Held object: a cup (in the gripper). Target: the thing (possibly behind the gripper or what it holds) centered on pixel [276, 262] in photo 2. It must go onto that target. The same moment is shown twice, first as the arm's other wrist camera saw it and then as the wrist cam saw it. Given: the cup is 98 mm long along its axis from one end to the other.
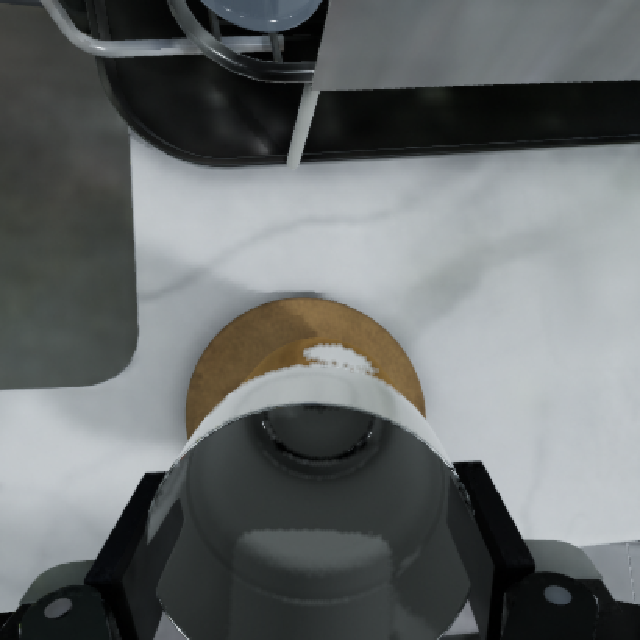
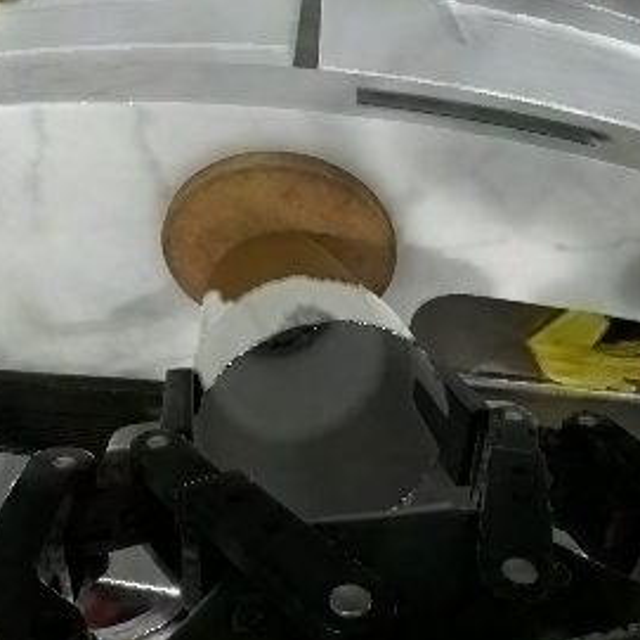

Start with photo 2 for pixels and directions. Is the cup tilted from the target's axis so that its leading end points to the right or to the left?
Left
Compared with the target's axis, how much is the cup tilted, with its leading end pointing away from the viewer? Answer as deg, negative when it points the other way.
28
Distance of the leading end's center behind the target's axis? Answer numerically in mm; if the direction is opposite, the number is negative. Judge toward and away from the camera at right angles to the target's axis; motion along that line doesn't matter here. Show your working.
Photo 2: leading end at (272, 294), target at (276, 262)
Photo 1: leading end at (319, 408), target at (312, 414)
Let g be the gap along the axis, d the offset away from photo 2's camera, and s the offset to the right in photo 2
s ≈ 0.1 mm
In photo 2 it looks 13.0 mm out along the axis: 0.71 g + 0.7 d = 13.0
In photo 1 it looks 0.2 mm across the axis (down is positive): -0.76 d - 0.65 s = 0.2
Solving: g = 18.7 mm, d = -0.3 mm
Answer: -0.3
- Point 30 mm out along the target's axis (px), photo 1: (326, 402)
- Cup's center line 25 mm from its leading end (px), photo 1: (318, 432)
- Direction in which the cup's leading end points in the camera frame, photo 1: [-0.01, -0.36, 0.93]
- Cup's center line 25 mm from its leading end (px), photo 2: (282, 320)
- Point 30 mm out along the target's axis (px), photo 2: (269, 317)
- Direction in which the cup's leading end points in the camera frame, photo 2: [-0.04, -0.47, 0.88]
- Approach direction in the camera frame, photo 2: [0.17, -0.81, 0.57]
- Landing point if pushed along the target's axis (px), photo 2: (277, 261)
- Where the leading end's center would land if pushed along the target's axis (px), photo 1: (311, 415)
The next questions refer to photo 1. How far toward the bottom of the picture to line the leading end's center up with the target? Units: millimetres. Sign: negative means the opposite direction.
-0.4
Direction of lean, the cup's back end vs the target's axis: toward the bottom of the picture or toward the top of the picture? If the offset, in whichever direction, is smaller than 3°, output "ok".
Down
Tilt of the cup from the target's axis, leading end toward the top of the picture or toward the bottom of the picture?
Up
